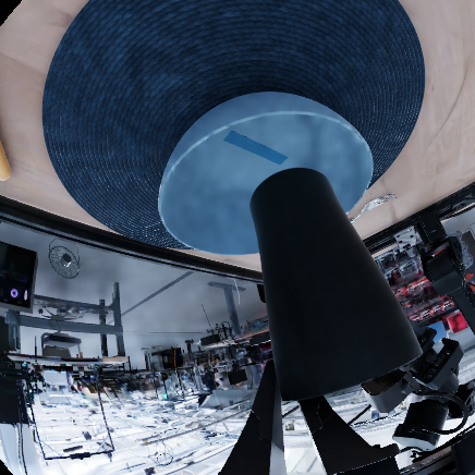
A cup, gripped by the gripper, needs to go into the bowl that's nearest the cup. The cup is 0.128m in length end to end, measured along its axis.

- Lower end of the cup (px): (290, 198)
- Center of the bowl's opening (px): (271, 205)
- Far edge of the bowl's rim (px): (287, 245)
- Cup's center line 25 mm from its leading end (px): (300, 224)
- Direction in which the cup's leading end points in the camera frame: [-0.25, -0.81, 0.52]
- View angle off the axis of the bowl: 56 deg
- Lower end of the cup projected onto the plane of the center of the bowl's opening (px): (288, 193)
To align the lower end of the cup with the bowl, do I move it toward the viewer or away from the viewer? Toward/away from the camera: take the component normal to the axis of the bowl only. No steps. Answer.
Away
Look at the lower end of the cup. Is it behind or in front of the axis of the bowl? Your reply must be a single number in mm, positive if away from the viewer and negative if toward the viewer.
-8.6
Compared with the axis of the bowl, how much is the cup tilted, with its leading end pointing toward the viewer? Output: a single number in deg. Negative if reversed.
-7
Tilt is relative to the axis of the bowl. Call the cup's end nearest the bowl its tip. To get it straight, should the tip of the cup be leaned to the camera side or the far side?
Lean it 7° to the camera side.
